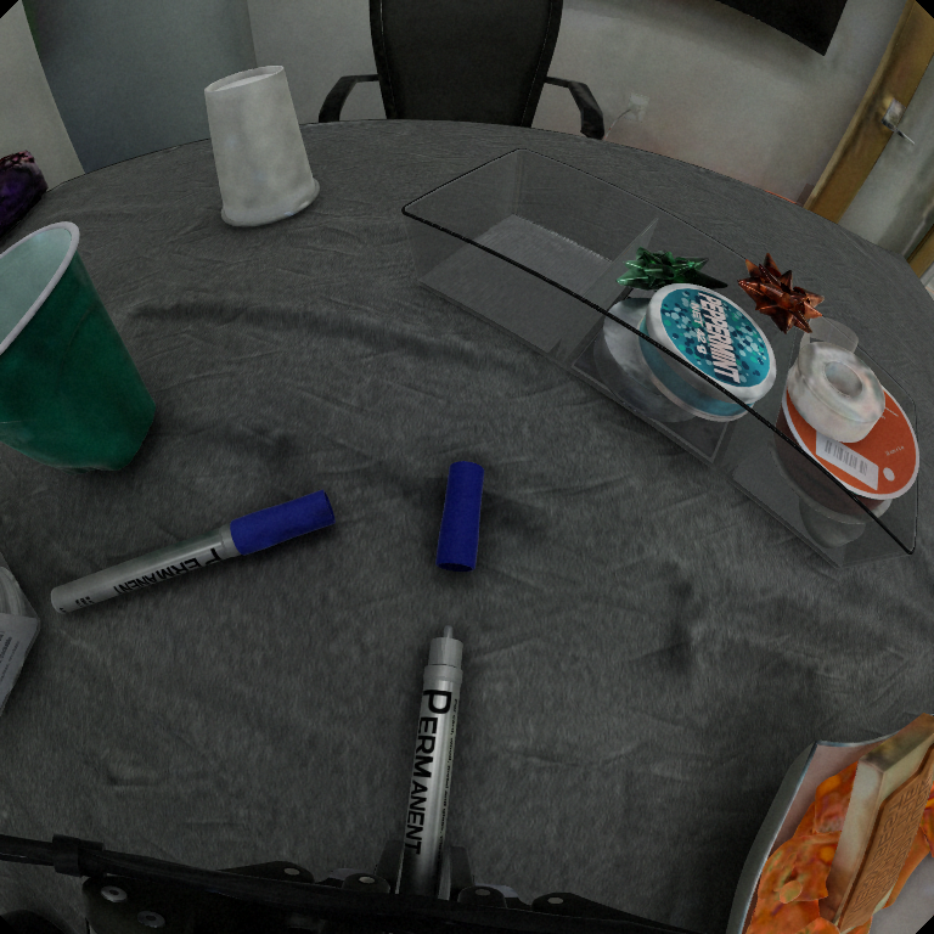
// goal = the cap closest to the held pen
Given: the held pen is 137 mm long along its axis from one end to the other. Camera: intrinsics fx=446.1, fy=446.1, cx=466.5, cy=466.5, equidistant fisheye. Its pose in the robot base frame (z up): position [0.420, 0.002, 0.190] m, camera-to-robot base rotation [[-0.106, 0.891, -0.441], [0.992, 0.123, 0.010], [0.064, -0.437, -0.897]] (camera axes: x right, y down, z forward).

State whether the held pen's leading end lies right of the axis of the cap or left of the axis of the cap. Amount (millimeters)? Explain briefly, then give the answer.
Leading end at (449, 625), cap at (455, 567)
Gap along the axis ≈ 23.9 mm
Pushed straight in, it lands at (455, 569)
Its miss has a component of 0.7 px right
Scale that way ≈ 2.4 px/mm
Offset = 0.7 / 2.4 = 0.3 mm
Final answer: 0.3 mm right
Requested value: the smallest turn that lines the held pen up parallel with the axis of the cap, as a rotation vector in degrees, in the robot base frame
[0, 16, 0]
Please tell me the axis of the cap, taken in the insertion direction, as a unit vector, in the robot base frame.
[-1.00, 0.00, 0.01]
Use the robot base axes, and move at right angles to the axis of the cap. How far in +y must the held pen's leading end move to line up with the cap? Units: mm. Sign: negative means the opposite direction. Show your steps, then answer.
Move right ≈ -0.3 mm, along [0.00, 1.00, 0.01]
Move away from the camera ≈ -4.3 mm, along [-0.01, 0.01, -1.00]
y: -0.3 × 1.0 + -4.3 × 0.01 = -0.3 mm
Final answer: -0.3
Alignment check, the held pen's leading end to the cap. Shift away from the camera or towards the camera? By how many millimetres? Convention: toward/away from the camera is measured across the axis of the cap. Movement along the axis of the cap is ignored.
Can't tell exactly from this view: probably between 10.0 mm towards and 0.0 mm. A closer look or another angle would help.
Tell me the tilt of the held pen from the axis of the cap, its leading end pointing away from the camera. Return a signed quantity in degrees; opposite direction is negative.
16
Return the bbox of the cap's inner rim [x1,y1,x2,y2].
[438, 563, 472, 571]
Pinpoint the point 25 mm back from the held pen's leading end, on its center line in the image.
(442, 683)
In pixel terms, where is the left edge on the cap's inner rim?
(437, 565)
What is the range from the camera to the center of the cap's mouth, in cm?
18.5 cm
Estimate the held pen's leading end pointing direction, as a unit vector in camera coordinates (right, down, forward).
[0.09, -0.75, 0.66]
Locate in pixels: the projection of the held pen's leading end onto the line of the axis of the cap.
(448, 624)
